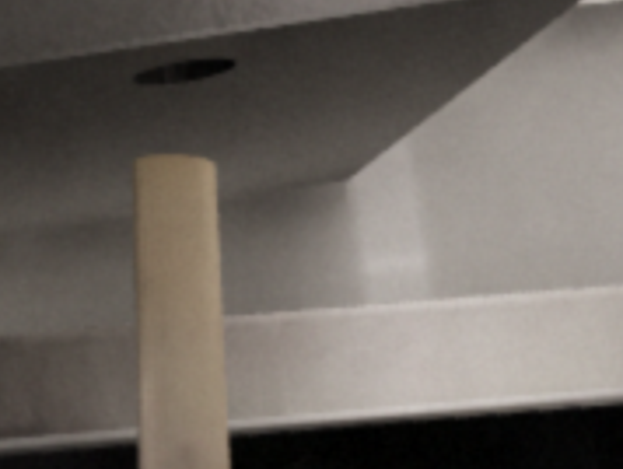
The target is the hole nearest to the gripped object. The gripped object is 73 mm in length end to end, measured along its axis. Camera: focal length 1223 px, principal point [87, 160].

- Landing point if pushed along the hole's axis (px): [158, 87]
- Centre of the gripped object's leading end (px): [173, 163]

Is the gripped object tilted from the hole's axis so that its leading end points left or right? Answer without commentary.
Right
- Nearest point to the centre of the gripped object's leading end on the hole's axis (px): [200, 150]
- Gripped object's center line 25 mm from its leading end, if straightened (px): [224, 417]
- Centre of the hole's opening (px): [184, 72]

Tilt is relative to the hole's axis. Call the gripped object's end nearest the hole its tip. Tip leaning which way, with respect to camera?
Away from the camera.

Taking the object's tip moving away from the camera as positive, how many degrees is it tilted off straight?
10°

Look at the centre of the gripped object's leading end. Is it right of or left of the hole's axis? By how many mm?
Left, 2.8 mm

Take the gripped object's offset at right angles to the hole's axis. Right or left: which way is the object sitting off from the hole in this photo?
left

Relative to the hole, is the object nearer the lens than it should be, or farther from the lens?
Farther

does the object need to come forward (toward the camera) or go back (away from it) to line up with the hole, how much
forward, 3.8 mm
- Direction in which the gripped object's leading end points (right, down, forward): [-0.01, -0.93, 0.36]
